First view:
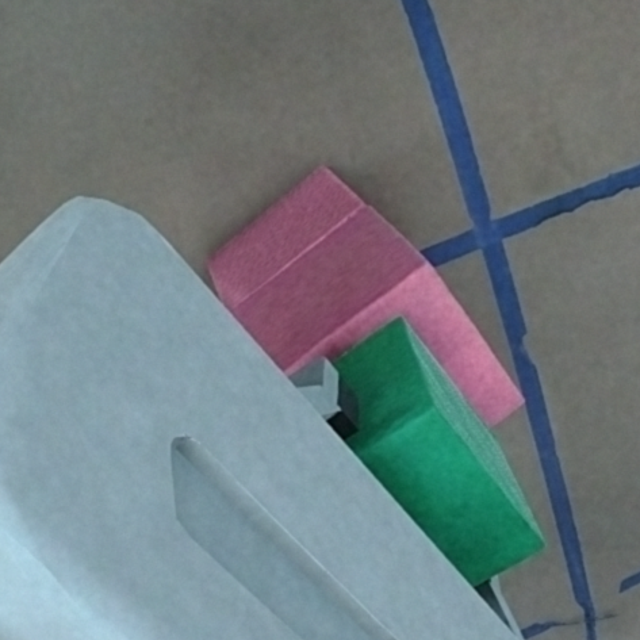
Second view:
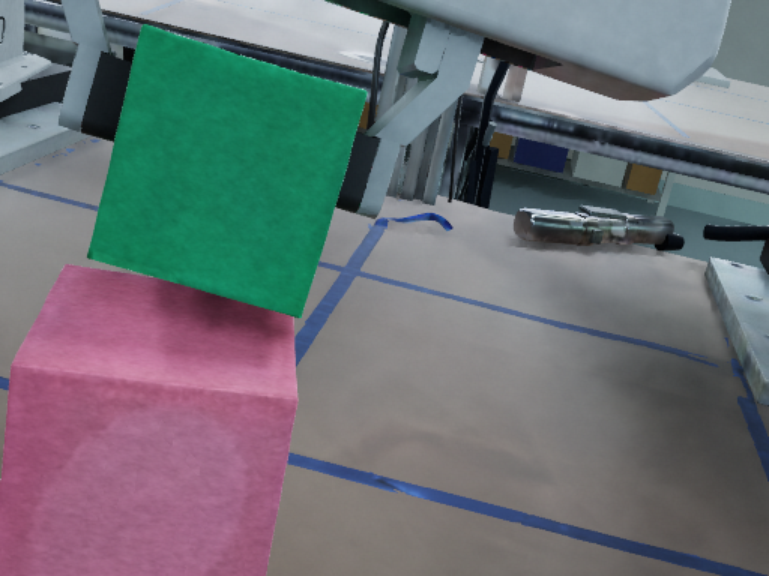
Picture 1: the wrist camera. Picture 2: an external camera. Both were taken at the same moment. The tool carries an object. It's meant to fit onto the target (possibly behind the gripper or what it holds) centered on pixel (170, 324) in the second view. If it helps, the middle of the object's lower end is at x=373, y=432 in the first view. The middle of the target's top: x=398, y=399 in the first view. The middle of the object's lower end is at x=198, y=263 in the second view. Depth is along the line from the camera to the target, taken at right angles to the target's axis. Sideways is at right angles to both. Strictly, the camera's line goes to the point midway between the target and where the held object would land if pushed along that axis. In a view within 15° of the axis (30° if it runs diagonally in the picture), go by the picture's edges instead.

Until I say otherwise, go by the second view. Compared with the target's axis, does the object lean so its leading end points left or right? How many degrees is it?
8° left
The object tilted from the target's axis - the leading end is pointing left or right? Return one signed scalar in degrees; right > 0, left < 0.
-8
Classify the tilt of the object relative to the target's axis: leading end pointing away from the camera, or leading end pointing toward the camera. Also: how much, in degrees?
7° toward
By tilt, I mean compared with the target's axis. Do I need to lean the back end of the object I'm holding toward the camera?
Yes.
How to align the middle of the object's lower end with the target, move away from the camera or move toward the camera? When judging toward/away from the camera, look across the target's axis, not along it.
Toward
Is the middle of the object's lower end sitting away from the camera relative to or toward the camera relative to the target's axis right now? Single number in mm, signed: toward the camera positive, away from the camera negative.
-10
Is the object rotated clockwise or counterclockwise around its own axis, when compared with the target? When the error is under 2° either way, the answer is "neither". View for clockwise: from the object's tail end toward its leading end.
neither
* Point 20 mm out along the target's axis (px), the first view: x=420, y=434
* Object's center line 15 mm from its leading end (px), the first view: x=377, y=460
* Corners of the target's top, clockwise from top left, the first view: x=252, y=395, x=430, y=260, x=527, y=403, x=370, y=519
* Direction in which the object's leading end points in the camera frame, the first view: [-0.09, -0.53, 0.84]
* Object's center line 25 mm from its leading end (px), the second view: x=229, y=161
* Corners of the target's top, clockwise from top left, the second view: x=63, y=261, x=294, y=296, x=300, y=400, x=9, y=361
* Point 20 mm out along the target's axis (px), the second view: x=182, y=242
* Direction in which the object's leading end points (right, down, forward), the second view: [-0.32, 0.93, 0.18]
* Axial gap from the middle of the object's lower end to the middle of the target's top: 12 mm
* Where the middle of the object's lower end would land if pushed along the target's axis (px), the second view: x=191, y=310
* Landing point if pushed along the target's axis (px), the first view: x=361, y=411
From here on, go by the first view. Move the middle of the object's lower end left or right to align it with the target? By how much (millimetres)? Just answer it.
11 mm right
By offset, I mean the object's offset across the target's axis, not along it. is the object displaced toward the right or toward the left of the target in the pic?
toward the left
